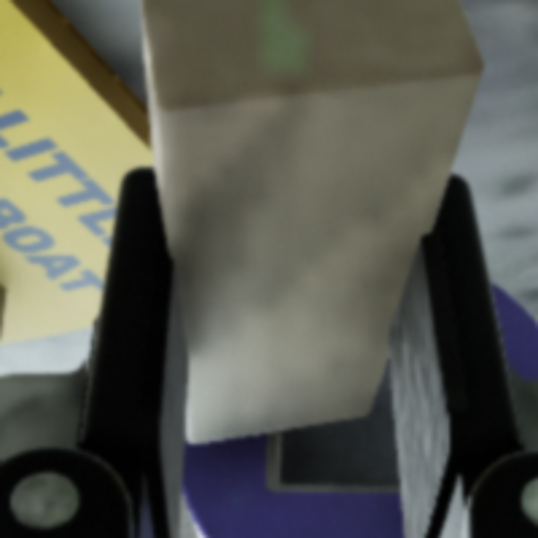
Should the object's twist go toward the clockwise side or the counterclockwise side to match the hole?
clockwise
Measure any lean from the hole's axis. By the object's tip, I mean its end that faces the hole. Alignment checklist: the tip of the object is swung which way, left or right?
left
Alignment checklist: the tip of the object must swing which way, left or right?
right
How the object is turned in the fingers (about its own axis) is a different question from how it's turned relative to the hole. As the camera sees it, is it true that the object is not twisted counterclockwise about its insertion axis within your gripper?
No
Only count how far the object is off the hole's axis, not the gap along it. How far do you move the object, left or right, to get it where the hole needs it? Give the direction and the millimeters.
15.4 mm right
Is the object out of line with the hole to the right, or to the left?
left
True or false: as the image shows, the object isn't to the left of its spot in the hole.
False
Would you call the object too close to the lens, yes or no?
No
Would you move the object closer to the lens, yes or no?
Yes
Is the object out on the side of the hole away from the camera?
Yes
